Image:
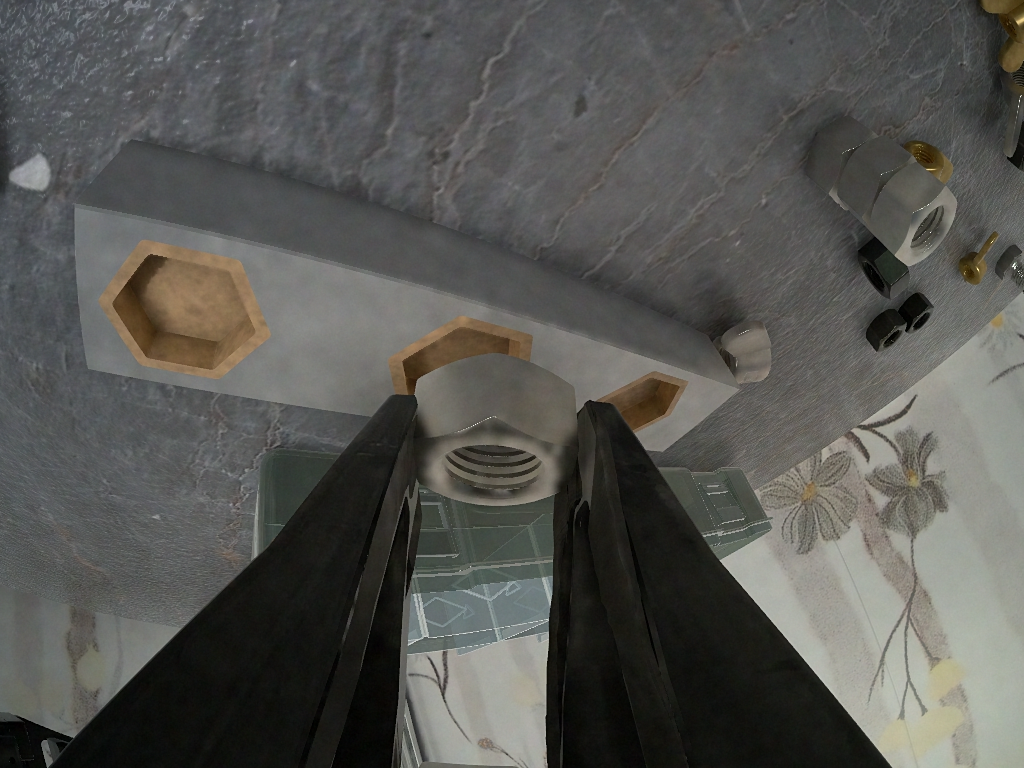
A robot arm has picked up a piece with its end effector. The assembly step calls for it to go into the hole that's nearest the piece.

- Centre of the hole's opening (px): (462, 373)
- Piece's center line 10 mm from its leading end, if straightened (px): (510, 456)
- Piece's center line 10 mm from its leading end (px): (492, 457)
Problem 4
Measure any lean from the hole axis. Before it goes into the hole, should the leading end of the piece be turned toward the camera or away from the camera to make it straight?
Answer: toward
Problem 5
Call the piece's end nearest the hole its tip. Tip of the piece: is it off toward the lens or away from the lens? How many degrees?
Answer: Away from the lens, 3°
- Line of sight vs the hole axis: 52°
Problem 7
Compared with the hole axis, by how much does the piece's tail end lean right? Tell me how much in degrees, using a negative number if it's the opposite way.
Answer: -16
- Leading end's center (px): (495, 402)
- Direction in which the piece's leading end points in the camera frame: [0.02, -0.79, 0.62]
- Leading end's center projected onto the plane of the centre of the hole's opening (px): (469, 312)
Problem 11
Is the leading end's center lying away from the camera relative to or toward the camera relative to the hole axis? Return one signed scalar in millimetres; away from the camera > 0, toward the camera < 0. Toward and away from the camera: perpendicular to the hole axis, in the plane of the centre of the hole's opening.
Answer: -17
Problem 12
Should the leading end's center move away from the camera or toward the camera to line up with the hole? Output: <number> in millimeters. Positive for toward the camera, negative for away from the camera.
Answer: -17
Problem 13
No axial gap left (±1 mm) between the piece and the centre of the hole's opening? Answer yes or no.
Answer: No
